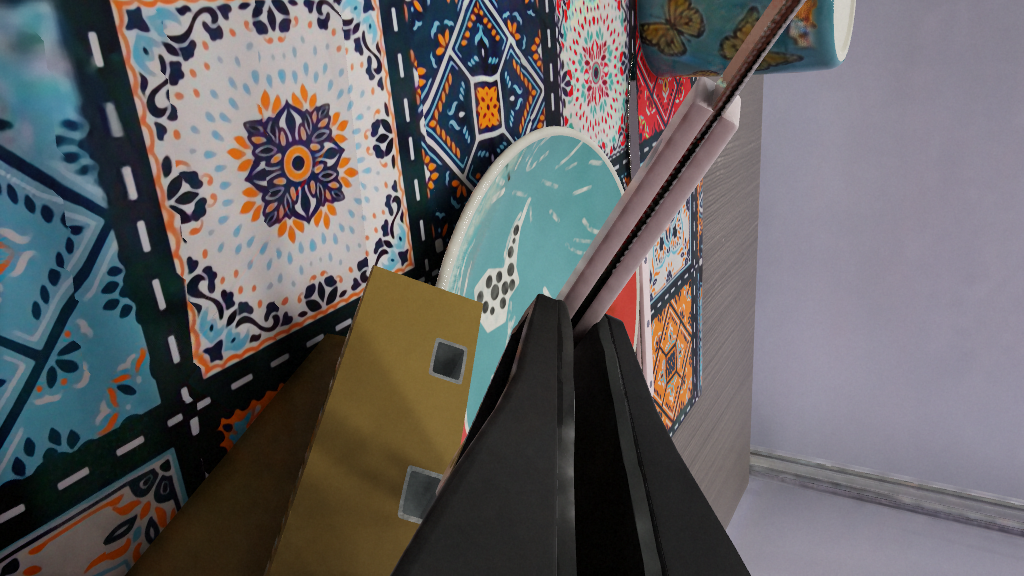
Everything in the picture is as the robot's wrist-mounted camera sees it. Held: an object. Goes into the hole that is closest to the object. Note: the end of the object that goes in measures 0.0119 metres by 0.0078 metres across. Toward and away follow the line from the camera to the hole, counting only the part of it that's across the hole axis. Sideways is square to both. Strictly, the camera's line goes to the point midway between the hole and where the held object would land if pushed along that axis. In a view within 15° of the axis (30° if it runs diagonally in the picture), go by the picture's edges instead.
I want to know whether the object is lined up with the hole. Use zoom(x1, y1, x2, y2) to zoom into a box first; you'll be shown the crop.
zoom(350, 436, 490, 576)
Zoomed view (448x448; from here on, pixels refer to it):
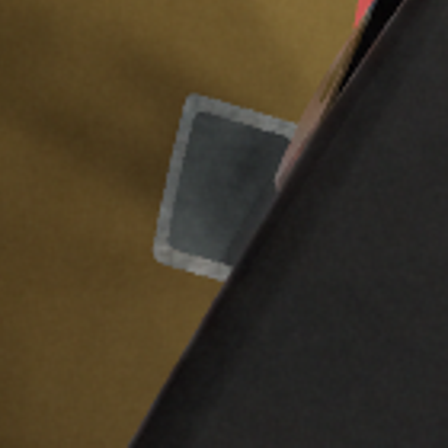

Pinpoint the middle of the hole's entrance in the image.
(231, 191)

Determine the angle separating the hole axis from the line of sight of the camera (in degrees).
35

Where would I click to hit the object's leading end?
(330, 173)

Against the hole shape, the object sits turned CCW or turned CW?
CW

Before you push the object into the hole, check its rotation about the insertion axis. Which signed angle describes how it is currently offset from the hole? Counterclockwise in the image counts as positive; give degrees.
-12°

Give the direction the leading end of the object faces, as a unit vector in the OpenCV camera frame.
[-0.39, 0.68, 0.62]

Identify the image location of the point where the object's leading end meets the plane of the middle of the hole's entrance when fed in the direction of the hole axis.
(304, 214)

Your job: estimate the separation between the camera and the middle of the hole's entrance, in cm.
19.5 cm

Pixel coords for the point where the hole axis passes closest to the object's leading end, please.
(256, 149)

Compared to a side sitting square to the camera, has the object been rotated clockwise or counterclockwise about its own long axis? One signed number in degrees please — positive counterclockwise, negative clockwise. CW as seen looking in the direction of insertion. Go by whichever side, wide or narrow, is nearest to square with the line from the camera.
9
